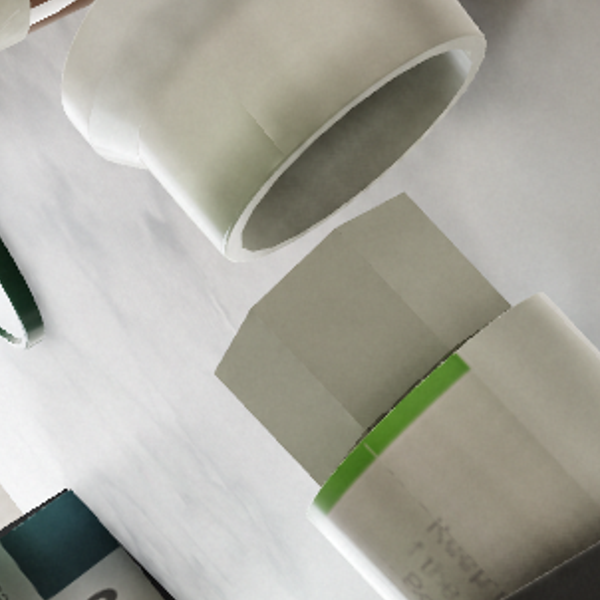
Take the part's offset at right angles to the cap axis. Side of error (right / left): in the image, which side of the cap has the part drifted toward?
Left
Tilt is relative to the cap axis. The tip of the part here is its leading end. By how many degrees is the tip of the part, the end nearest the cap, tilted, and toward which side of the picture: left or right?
4° to the left
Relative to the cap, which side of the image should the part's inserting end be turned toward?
Right
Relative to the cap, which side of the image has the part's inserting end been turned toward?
Left
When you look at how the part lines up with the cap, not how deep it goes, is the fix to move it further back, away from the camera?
No
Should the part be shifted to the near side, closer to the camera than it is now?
Yes
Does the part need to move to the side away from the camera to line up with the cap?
No
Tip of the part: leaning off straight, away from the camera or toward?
Away
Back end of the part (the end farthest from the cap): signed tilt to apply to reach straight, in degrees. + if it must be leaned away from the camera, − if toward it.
5°
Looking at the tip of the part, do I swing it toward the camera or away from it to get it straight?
Toward
